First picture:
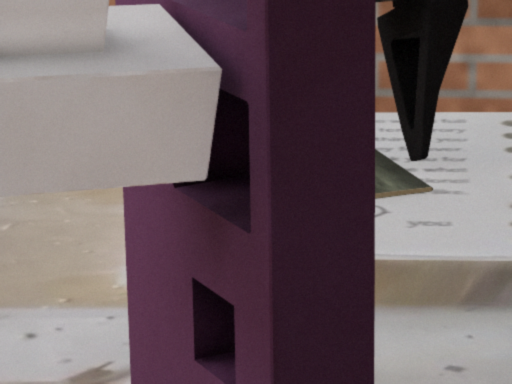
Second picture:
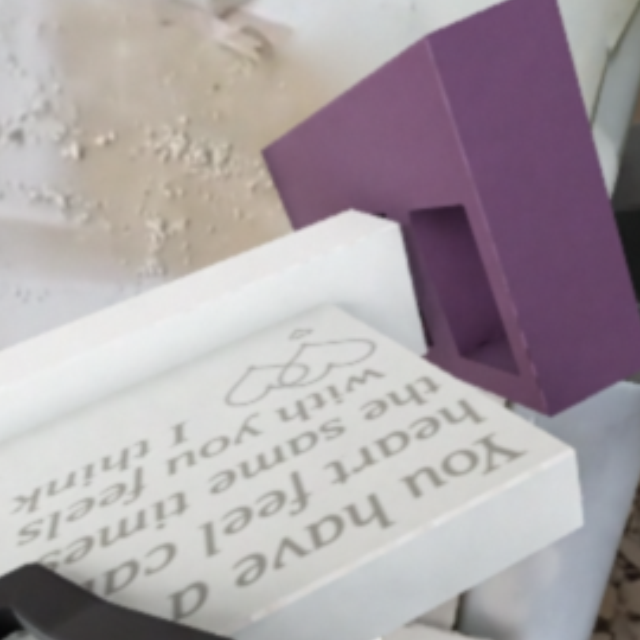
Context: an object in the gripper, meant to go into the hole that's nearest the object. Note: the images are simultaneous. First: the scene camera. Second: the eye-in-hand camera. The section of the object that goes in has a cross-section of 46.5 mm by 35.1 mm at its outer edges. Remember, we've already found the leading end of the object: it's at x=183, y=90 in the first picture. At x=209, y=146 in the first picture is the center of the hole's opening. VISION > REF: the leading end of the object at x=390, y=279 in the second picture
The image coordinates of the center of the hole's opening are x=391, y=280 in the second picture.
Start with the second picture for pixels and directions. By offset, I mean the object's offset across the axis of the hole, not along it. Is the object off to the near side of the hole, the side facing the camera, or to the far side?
near
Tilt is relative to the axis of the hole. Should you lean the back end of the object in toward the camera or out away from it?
away
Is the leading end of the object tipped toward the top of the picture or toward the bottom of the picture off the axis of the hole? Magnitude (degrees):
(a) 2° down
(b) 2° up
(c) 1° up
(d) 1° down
a
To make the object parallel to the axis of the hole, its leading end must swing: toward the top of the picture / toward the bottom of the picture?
Up
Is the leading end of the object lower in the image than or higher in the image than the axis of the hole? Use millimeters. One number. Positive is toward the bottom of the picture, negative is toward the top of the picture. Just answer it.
-0.2
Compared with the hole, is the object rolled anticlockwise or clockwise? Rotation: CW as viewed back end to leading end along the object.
Clockwise
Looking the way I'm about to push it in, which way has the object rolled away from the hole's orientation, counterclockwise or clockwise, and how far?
Clockwise, 11°.
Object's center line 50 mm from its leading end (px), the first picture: x=17, y=100
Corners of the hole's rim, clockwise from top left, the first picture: x=169, y=63, x=248, y=102, x=250, y=234, x=173, y=187
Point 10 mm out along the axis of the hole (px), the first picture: x=178, y=152
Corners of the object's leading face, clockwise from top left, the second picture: x=352, y=208, x=400, y=221, x=429, y=353, x=382, y=326
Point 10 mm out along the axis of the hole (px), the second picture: x=367, y=291
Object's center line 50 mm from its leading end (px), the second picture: x=259, y=336
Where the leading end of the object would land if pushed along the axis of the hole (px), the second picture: x=404, y=272
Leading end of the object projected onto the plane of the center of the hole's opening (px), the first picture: x=202, y=87
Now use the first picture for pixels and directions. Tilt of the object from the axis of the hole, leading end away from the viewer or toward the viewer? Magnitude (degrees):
Toward, 2°
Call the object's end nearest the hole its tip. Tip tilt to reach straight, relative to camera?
2° away from the camera.
